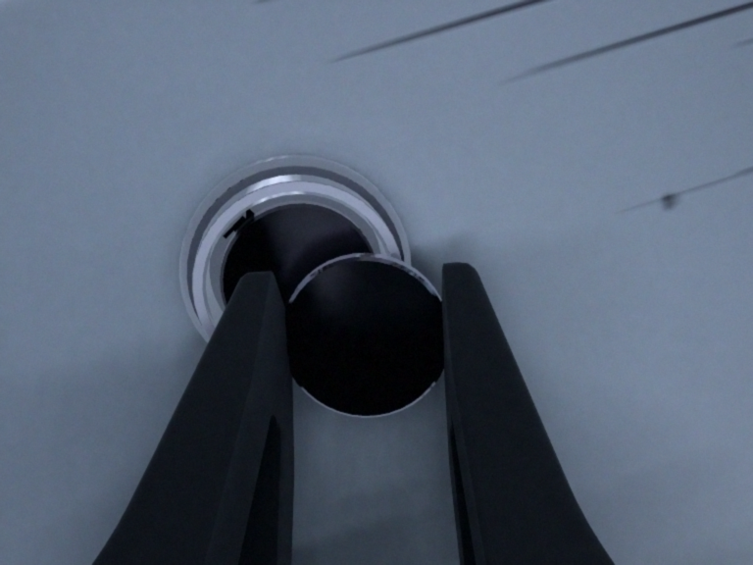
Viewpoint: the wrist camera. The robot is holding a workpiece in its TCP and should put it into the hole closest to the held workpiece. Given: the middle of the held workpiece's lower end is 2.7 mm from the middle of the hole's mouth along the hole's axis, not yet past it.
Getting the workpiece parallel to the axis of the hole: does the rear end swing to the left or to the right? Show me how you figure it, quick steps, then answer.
Leading end at [366, 331]
10 mm back along its center line: [362, 360]
If it were straight, that would be at [378, 362]
The difference has a component of 15.2 px to the left
At about 9.16 px/mm, that's 15.2 / 9.16 = 1.7 mm
Its rear end leans asin(1.7 / 10) = 10° that way, so its leading end points to the right
Answer: Right
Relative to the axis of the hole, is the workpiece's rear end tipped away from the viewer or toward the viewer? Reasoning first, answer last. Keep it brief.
Leading end at [366, 331]
10 mm back along its center line: [362, 360]
If it were straight, that would be at [378, 362]
The difference has a component of 6.1 px toward the viewer
At about 8.45 px/mm, that's 6.1 / 8.45 = 0.7 mm
Its rear end leans asin(0.7 / 10) = 4° that way, so its leading end points away from the viewer
Answer: Toward
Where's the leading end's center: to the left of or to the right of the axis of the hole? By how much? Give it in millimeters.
Right, 6.1 mm
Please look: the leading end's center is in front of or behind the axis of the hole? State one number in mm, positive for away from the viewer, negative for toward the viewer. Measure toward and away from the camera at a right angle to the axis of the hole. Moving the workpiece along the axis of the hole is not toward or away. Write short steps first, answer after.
Leading end at [366, 331], hole at [300, 286]
Gap along the axis ≈ 2.7 mm
Pushed straight in, it lands at [363, 324]
Its miss has a component of 54.7 px away from the viewer
Scale that way ≈ 7.72 px/mm
Offset = 54.7 / 7.72 = 7.1 mm
Answer: +7.1
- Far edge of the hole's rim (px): [325, 368]
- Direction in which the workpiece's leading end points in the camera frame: [0.03, -0.26, 0.97]
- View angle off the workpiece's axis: 19°
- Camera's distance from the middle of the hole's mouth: 9.8 cm
